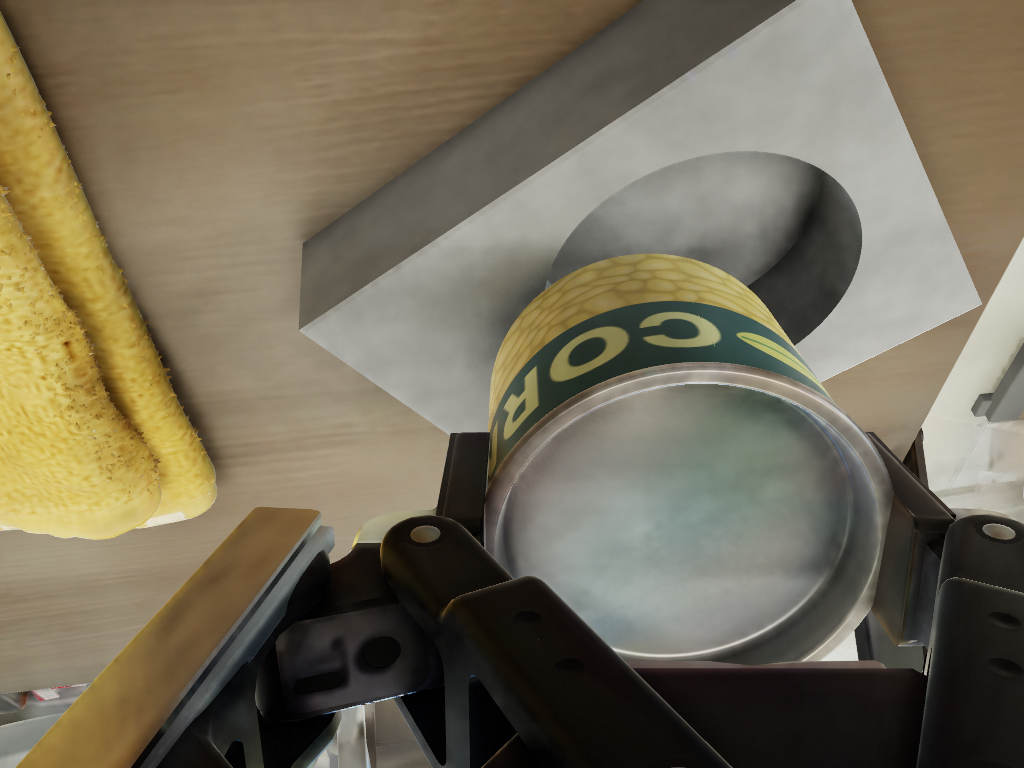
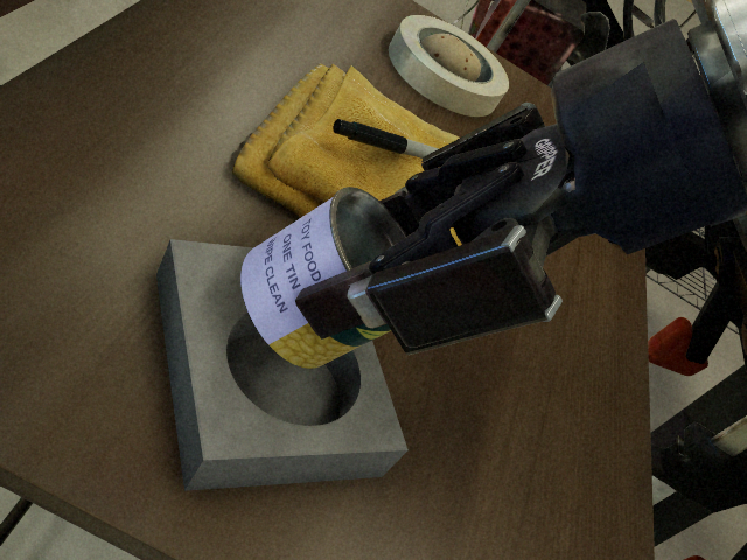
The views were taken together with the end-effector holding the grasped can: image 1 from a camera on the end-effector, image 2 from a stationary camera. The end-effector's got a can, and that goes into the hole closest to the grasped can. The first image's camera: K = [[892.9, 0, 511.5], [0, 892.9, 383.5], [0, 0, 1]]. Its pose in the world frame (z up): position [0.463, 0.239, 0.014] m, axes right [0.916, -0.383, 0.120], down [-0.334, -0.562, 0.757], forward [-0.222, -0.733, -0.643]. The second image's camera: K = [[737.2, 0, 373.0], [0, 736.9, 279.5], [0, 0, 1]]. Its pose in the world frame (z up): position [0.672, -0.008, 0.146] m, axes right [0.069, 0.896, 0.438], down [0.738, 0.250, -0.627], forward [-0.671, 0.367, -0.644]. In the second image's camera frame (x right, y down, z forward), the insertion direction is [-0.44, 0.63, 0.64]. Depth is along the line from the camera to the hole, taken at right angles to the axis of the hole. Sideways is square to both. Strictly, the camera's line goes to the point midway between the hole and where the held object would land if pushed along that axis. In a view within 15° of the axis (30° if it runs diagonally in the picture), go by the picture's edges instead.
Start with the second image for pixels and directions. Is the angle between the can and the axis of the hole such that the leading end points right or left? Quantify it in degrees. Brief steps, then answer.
Leading end at (290, 305)
50 mm back along its center line: (372, 259)
If it were straight, that would be at (333, 235)
The difference has a component of 45.8 px right
At about 2.3 px/mm, that's 45.8 / 2.3 = 19.9 mm
Its back end leans asin(19.9 / 50) = 23° that way, so its leading end points left
Answer: left, 23°

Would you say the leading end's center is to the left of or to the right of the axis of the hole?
left

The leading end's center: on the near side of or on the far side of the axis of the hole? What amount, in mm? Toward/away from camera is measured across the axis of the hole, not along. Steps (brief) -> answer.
The second image: leading end at (290, 305), hole at (296, 362)
The first image: leading end at (639, 396), hole at (701, 286)
Let g be the gap along the axis, d the offset away from the second image's camera, and s the offset to the right in the second image
s ≈ -16.6 mm
In the second image it looks 20.5 mm out along the axis: 0.66 g + 0.75 d + 0.03 s = 20.5
In the first image it looks 17.3 mm out along the axis: 0.73 g - 0.29 d - 0.62 s = 17.3
Solving: g = 15.4 mm, d = 14.5 mm
Answer: far side, 14.5 mm
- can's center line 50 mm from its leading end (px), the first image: (678, 534)
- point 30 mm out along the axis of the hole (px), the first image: (742, 394)
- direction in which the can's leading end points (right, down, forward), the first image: [0.00, -0.44, 0.90]
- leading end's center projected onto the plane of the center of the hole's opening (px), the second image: (278, 324)
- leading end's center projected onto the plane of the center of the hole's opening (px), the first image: (625, 344)

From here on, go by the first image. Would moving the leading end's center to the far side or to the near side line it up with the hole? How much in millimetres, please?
near side, 10.1 mm

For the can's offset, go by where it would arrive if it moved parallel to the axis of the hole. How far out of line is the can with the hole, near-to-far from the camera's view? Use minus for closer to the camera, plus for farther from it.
+10.1 mm
